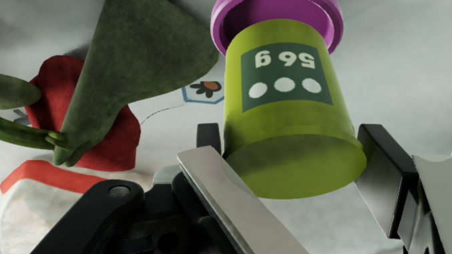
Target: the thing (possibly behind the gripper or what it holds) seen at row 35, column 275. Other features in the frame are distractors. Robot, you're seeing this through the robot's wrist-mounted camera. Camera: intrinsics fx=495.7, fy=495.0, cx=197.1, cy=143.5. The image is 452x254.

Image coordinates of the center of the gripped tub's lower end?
[275, 52]

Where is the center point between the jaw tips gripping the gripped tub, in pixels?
[285, 145]

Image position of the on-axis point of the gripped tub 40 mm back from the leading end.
[283, 145]

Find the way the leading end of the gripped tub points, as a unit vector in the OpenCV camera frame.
[0.00, -0.87, 0.50]

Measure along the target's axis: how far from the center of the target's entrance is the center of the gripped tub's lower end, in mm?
8.3 mm

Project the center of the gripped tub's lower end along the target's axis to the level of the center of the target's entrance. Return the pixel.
[275, 35]

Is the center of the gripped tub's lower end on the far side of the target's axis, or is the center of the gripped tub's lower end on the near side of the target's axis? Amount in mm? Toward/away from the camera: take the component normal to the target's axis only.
0.0 mm

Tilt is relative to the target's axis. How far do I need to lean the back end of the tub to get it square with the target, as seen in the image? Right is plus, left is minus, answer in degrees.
-6.2°

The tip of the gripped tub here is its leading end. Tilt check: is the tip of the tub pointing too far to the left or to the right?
left
